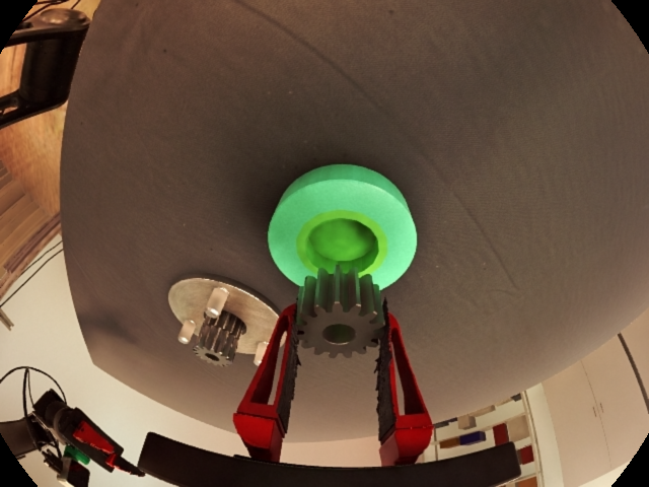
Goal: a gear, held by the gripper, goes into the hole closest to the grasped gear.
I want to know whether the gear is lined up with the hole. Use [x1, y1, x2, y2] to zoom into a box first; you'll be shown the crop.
[270, 200, 460, 390]
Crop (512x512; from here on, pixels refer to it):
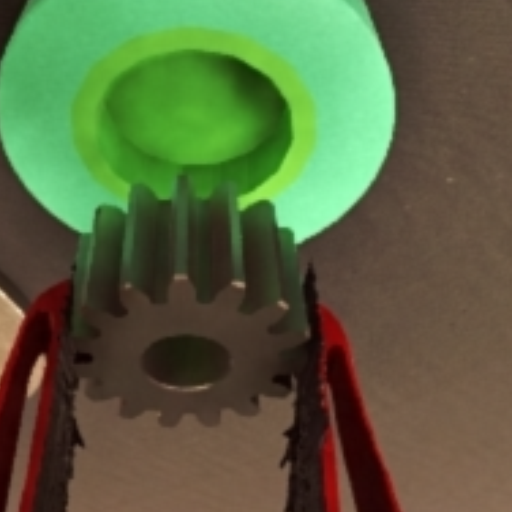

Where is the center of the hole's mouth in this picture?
(193, 134)

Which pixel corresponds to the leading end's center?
(187, 259)

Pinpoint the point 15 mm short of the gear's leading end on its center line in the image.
(186, 318)

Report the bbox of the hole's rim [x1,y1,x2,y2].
[95, 48, 293, 204]

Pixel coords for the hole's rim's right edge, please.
(293, 138)

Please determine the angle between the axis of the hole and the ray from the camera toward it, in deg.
40

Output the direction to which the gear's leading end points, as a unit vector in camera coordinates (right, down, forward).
[0.05, -0.54, 0.84]

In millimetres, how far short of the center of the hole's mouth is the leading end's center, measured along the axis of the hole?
35.7 mm

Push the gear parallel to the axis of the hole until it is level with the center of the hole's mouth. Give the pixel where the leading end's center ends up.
(193, 140)

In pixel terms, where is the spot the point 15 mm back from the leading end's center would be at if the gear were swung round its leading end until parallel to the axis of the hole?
(183, 323)

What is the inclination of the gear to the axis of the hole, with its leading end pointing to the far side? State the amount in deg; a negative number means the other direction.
5

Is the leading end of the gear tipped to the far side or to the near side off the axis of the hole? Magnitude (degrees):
5° to the far side

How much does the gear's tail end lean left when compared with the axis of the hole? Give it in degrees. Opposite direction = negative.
-2

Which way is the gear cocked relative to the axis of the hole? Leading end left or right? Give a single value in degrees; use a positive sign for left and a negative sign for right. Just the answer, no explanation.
2
